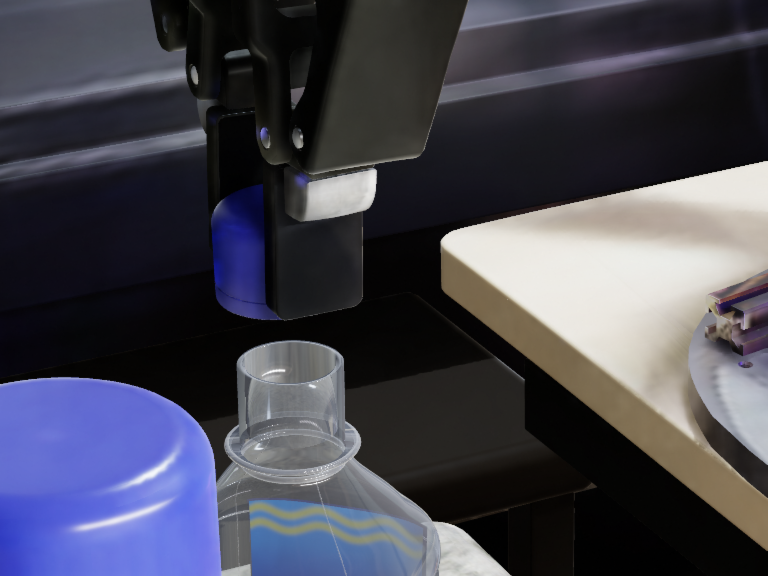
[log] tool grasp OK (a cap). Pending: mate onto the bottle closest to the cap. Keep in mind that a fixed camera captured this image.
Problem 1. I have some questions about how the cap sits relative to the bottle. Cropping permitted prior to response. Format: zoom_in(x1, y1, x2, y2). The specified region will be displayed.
zoom_in(160, 260, 380, 480)
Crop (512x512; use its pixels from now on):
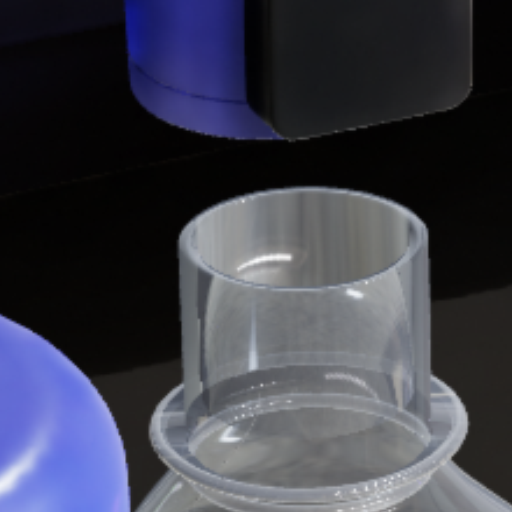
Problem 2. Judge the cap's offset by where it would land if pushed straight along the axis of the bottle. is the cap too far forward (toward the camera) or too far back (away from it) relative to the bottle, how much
too far forward, 0.9 mm
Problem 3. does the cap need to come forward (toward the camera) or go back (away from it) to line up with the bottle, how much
back, 0.9 mm
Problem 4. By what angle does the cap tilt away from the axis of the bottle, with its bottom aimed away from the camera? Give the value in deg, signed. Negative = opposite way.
2
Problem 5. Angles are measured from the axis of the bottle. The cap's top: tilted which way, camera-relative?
Toward the camera.
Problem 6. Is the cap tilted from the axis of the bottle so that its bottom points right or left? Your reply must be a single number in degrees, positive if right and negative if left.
2
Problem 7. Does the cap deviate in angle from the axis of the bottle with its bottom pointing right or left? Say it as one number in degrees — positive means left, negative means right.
-2
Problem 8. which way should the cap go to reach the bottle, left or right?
right
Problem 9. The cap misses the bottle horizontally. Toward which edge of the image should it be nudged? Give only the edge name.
right
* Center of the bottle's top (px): (303, 239)
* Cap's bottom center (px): (283, 72)
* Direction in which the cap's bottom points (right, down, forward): [0.05, 0.90, 0.43]
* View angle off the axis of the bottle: 64°
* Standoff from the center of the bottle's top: 18.9 mm
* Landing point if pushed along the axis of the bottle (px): (288, 244)
